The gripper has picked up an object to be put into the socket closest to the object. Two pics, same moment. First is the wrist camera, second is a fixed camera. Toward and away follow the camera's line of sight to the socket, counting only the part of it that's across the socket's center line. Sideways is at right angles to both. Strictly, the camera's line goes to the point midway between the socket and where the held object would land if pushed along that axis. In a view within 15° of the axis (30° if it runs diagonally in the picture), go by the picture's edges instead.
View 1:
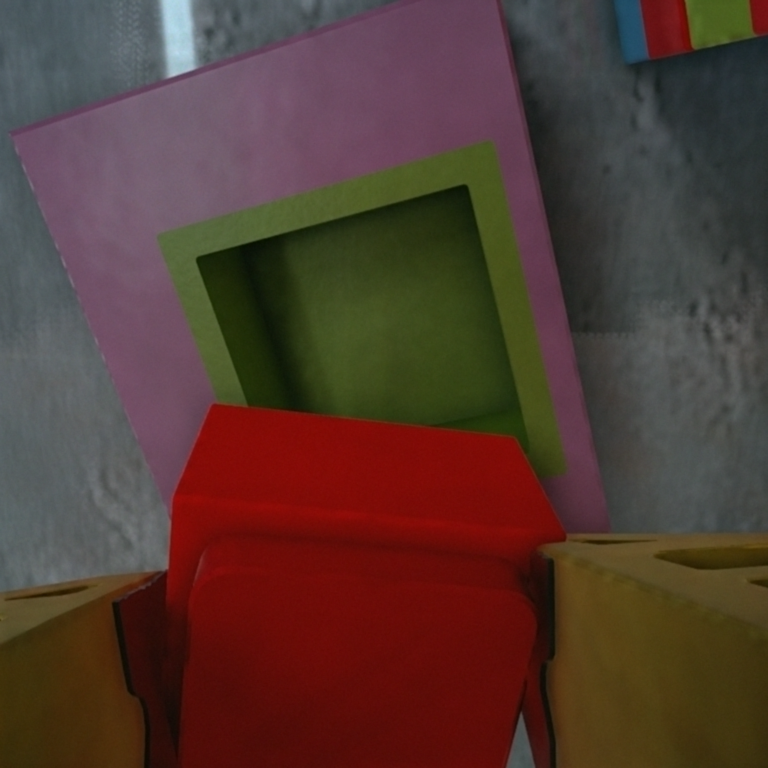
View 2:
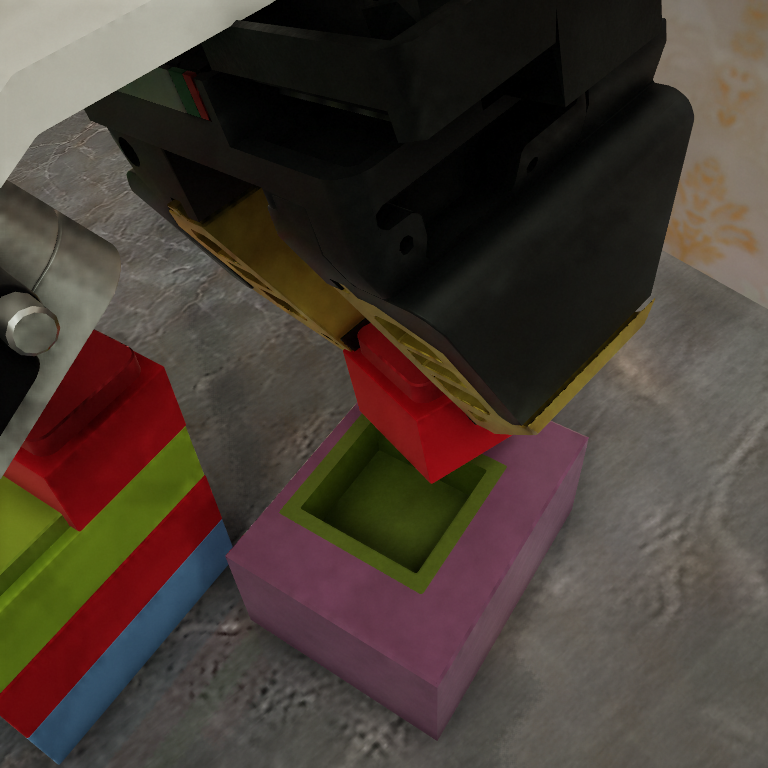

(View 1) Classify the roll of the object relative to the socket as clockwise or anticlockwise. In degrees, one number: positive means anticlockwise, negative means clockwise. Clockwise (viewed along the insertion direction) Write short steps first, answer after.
Across its leading end, its midline runs from x=200, y=538 to x=488, y=565
Matched to the socket, that would run from x=209, y=589 to x=486, y=513
So it's rolled about 24° clockwise
=> -24

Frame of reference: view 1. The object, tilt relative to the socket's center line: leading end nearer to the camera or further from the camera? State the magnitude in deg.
further, 5 degrees

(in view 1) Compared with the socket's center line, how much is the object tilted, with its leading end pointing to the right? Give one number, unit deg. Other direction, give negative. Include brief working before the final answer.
Leading end at x=347, y=551
20 mm back along its center line: x=349, y=684
If it were straight, that would be at x=302, y=684
The difference has a component of 43.6 px to the right
At about 11.86 px/mm, that's 43.6 / 11.86 = 3.7 mm
Its tail end leans asin(3.7 / 20) = 11° that way, so its leading end points to the left
=> -11

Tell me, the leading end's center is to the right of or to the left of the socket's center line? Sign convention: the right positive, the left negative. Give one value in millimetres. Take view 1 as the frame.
6.3

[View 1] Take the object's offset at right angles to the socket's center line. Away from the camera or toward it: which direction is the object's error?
Away from the camera.

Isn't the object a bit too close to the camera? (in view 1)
No

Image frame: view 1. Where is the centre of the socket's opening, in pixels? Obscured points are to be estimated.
x=365, y=356

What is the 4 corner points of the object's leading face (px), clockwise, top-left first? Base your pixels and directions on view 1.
x=210, y=401, x=517, y=436, x=462, y=678, x=191, y=657

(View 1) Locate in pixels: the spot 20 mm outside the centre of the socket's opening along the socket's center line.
x=329, y=426

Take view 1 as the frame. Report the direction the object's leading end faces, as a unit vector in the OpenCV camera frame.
[-0.06, -0.35, 0.93]

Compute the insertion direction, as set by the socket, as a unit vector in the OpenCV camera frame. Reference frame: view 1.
[0.14, -0.36, 0.92]

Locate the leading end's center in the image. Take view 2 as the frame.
x=449, y=412

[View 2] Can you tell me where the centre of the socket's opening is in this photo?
x=394, y=489

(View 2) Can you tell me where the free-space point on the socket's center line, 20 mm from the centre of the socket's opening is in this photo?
x=390, y=438

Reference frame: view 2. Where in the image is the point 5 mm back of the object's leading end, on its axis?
x=446, y=397

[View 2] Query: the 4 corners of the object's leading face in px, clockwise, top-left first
x=359, y=410, x=464, y=352, x=545, y=415, x=431, y=484

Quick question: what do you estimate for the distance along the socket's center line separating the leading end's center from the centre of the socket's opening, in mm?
13.6 mm

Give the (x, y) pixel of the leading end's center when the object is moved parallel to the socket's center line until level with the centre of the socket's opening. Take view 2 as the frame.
x=448, y=447

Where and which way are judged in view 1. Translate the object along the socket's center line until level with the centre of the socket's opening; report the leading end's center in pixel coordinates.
x=367, y=491

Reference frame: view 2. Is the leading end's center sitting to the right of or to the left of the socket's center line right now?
right

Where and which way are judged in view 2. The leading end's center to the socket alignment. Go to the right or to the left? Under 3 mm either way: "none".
left
